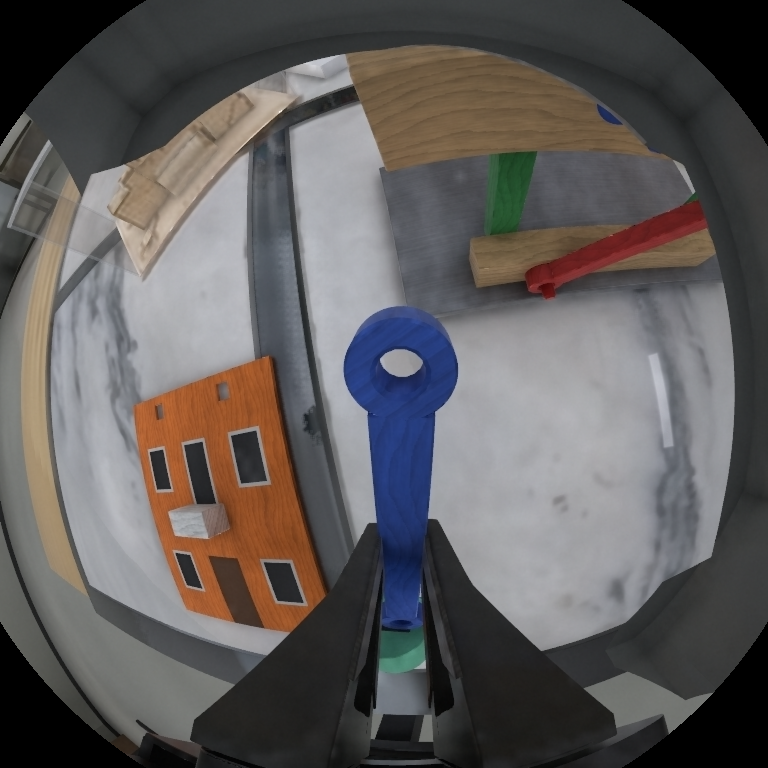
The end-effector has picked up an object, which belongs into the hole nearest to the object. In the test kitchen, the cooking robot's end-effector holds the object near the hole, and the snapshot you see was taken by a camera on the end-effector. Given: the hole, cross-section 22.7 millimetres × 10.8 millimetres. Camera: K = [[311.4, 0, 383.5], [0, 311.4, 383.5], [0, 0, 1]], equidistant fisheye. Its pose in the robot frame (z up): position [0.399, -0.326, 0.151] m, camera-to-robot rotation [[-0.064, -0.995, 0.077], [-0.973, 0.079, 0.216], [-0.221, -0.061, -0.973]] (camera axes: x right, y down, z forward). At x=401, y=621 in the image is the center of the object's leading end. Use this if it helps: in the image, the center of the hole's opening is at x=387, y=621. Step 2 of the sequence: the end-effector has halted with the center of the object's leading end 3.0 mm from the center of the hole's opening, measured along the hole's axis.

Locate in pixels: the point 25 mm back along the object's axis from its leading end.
x=402, y=605
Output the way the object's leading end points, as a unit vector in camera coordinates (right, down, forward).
[0.04, 0.89, 0.46]
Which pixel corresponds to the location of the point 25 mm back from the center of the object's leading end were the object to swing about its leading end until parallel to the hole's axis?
x=395, y=602
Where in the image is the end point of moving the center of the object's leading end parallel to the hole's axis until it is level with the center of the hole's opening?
x=402, y=623
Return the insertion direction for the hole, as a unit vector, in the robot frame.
[-0.88, 0.00, -0.47]
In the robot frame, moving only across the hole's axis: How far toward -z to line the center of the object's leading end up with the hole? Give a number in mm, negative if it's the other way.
0.6
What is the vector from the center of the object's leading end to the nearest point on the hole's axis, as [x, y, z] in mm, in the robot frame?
[0.3, 8.1, -0.6]
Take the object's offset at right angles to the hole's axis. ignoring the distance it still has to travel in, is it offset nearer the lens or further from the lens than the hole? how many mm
nearer the lens, 4.2 mm
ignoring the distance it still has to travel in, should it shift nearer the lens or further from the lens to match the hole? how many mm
further from the lens, 4.2 mm
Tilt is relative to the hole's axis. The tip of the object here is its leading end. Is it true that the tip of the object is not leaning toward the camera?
Yes
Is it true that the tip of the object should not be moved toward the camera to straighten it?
No
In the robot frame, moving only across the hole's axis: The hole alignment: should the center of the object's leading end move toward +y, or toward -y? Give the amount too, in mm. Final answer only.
8.1 mm +y
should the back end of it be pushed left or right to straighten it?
left
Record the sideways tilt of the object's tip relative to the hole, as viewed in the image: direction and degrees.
Left, 5°
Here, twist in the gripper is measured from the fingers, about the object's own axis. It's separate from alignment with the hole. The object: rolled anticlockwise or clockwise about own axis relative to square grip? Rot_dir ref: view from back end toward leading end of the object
Clockwise
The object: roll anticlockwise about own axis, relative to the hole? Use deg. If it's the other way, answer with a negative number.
5
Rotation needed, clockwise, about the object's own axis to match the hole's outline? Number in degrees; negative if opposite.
5
